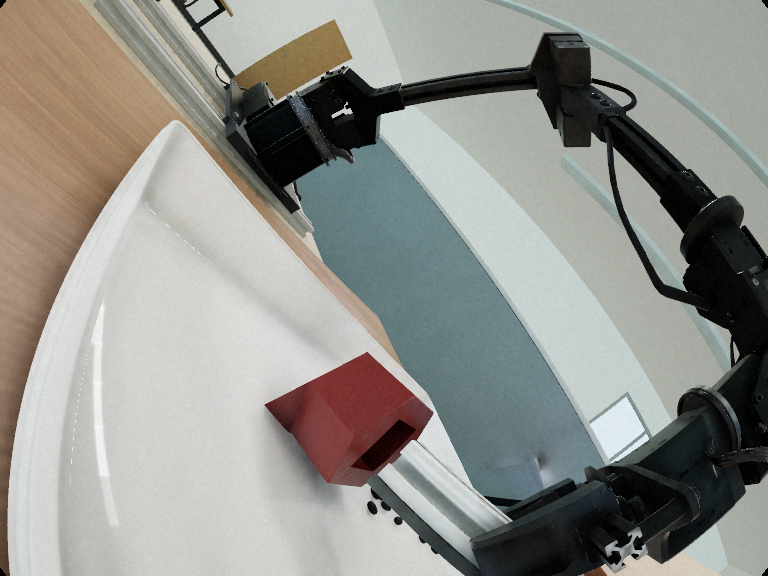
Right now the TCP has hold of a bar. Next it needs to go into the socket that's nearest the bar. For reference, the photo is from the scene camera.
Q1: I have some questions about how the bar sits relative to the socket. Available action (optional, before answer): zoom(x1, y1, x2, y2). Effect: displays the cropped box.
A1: zoom(300, 366, 510, 576)
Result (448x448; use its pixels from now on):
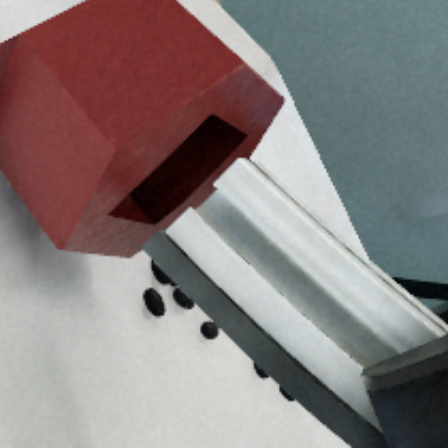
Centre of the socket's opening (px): (182, 174)
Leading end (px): (202, 202)
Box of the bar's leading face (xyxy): [139, 154, 258, 247]
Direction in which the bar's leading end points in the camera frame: [-0.67, -0.51, 0.54]
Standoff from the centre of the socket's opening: 8 mm
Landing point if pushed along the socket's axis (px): (176, 174)
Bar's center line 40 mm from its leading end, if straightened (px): (350, 344)
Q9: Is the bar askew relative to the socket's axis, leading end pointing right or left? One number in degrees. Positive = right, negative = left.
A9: -1.1
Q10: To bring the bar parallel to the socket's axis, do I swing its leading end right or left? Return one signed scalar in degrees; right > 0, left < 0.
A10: 1.1
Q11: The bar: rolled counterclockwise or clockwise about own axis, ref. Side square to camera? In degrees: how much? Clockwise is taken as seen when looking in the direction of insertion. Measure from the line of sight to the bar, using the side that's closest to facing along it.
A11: Counterclockwise, 11.8 degrees
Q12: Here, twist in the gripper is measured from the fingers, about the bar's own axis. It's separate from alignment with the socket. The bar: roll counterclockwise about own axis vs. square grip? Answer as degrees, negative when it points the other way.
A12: -1.8
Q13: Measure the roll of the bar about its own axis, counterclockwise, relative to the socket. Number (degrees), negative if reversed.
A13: 1.3
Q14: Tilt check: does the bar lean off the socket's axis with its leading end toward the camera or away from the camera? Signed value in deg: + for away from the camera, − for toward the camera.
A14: -7.8
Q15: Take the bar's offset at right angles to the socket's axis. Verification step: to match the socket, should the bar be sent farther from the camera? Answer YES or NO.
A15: YES
